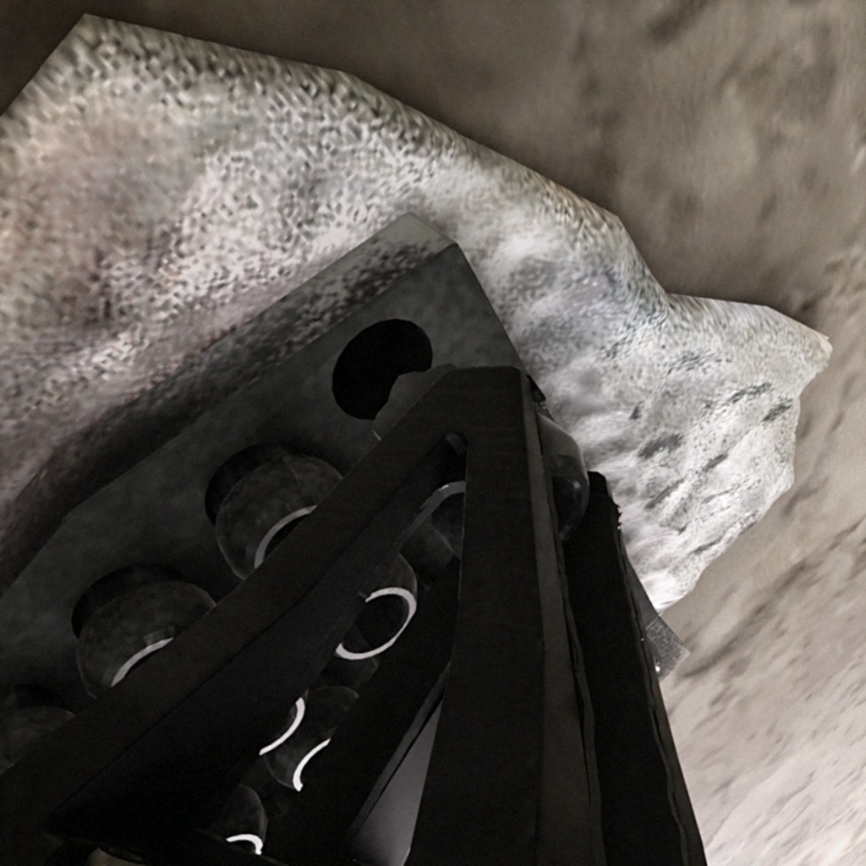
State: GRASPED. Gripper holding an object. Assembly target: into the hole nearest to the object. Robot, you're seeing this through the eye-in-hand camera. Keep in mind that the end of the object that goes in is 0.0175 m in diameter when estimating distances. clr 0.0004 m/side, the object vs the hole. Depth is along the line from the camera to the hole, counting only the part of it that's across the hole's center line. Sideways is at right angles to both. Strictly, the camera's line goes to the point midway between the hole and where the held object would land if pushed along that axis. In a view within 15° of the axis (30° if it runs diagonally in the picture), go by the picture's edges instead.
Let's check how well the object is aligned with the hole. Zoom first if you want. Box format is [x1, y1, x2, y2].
[240, 230, 530, 520]
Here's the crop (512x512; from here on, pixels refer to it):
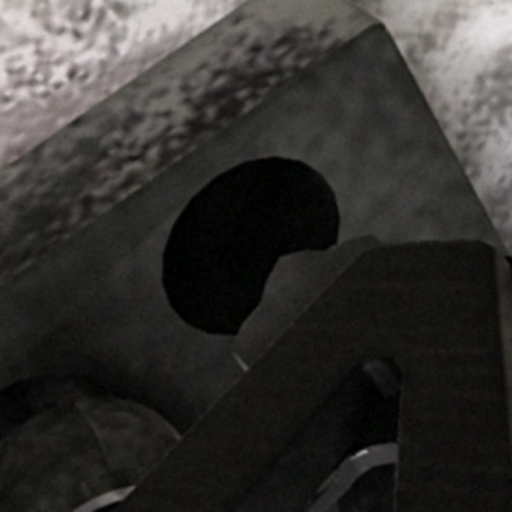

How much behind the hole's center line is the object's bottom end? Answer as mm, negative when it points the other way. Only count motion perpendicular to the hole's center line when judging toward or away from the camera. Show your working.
Leading end at (318, 321), hole at (252, 248)
Gap along the axis ≈ 14.1 mm
Pushed straight in, it lands at (238, 243)
Its miss has a component of 13.6 px toward the viewer
Scale that way ≈ 8.2 px/mm
Offset = 13.6 / 8.2 = 1.7 mm
Answer: -1.7

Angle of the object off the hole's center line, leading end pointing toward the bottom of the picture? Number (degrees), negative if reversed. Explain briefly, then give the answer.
Leading end at (318, 321)
10 mm back along its center line: (385, 381)
If it were straight, that would be at (383, 384)
The difference has a component of 3.3 px toward the top of the picture
At about 12.54 px/mm, that's 3.3 / 12.54 = 0.3 mm
Its back end leans asin(0.3 / 10) = 2° that way, so its leading end points toward the bottom of the picture
Answer: +2

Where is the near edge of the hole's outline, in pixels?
(195, 192)

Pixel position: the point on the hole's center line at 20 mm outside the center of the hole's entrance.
(369, 361)

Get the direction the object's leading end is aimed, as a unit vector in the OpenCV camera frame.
[-0.54, -0.50, 0.67]
